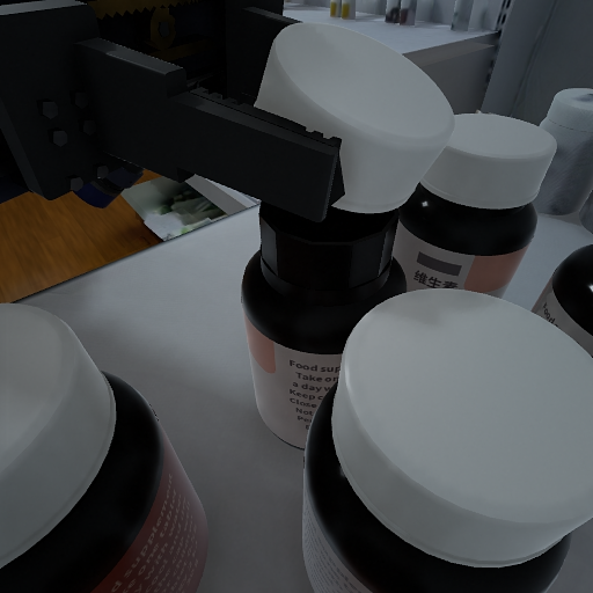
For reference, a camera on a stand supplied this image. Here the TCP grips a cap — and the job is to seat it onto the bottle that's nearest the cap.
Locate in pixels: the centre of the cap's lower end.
(336, 146)
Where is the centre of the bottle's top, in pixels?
(327, 204)
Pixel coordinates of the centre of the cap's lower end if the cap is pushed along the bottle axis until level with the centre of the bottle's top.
(332, 202)
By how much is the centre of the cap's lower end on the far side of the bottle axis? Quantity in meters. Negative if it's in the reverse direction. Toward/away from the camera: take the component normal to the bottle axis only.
0.001
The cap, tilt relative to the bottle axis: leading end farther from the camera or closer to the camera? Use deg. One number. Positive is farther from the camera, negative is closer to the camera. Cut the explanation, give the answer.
11
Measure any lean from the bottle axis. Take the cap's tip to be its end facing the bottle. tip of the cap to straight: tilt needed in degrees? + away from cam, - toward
-11°
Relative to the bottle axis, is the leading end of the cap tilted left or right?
left
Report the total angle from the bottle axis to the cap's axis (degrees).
23
